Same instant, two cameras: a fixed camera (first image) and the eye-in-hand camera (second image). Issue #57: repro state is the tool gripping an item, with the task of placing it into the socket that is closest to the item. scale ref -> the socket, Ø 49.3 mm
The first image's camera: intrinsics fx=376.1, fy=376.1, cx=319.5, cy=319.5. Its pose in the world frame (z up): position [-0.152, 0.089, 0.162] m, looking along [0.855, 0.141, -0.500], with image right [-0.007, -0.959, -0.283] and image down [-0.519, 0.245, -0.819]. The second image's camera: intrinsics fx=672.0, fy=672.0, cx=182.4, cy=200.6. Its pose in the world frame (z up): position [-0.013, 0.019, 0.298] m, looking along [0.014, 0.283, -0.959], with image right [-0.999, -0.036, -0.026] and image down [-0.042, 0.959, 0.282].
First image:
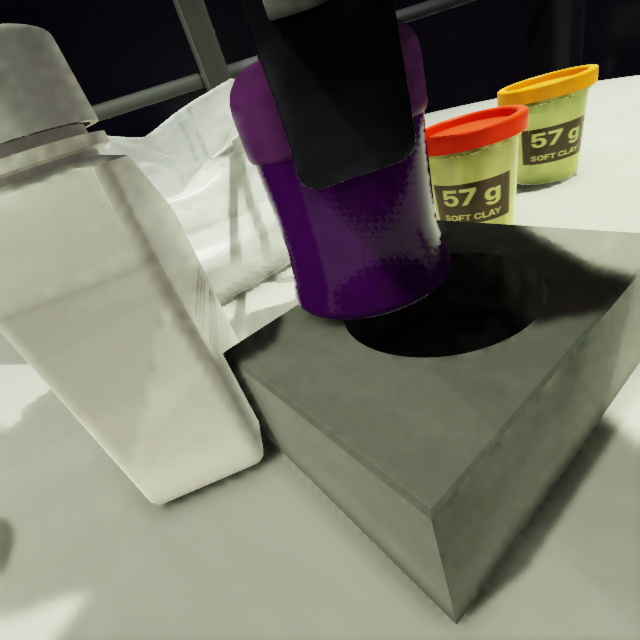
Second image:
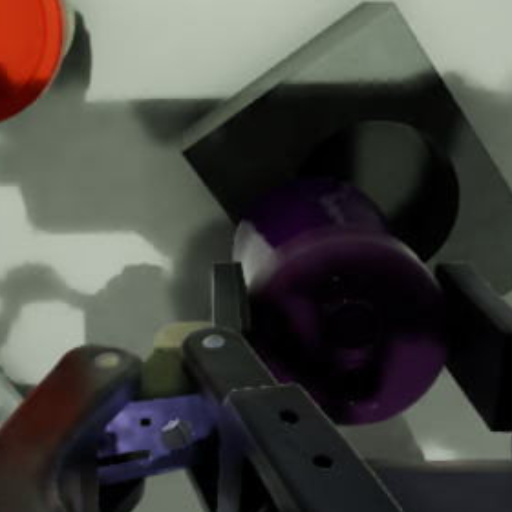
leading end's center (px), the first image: x=370, y=277
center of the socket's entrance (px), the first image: x=435, y=295
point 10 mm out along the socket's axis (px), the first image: x=430, y=261
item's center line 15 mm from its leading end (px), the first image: x=359, y=231
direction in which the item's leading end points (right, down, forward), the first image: [0.28, 0.82, 0.50]
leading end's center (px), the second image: x=311, y=251
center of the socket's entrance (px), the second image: x=373, y=204
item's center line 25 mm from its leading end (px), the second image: x=326, y=285
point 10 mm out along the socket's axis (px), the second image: x=382, y=215
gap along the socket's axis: 0.15 cm
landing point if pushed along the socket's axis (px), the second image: x=310, y=249
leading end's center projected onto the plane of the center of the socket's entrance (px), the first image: x=371, y=282
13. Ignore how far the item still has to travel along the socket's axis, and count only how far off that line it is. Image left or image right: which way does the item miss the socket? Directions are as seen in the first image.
Image left
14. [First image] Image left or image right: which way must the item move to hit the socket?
Image right
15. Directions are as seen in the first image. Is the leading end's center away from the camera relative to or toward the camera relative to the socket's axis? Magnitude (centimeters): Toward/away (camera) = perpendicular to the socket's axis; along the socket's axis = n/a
1.54 cm away
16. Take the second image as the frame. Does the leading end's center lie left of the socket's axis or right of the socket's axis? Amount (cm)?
1.75 cm left
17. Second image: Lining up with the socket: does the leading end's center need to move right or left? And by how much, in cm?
1.75 cm right
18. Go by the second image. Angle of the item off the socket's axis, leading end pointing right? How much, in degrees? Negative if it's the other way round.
0
